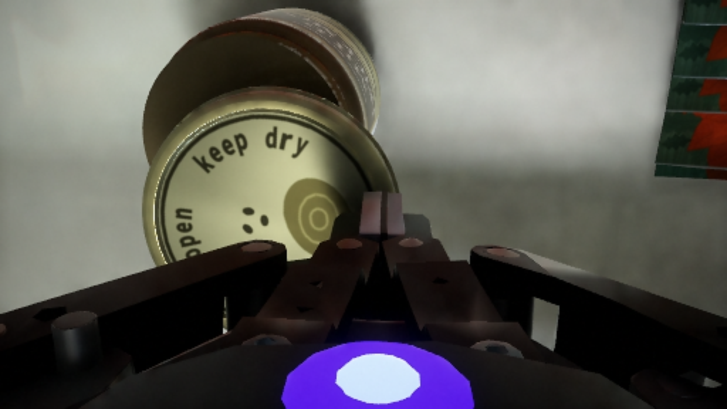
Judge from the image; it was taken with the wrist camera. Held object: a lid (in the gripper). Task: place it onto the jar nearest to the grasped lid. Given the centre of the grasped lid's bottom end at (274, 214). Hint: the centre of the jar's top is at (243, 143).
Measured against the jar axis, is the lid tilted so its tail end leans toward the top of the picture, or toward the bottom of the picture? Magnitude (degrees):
3.8 deg up
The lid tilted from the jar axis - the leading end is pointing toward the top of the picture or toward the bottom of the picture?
down
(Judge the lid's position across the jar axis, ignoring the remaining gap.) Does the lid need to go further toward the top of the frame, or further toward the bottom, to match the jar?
Further toward the top
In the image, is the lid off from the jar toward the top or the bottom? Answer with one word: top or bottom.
bottom
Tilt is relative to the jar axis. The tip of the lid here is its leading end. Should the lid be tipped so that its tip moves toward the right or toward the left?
Its tip should move toward the right.
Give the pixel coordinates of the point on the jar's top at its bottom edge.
(249, 240)
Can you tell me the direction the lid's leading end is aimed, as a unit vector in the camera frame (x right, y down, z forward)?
[0.05, -0.28, 0.96]
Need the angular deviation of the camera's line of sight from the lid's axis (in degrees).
20.1
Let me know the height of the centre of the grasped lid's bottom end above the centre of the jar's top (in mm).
23.3
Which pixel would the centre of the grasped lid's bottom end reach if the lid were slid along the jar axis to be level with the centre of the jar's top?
(291, 189)
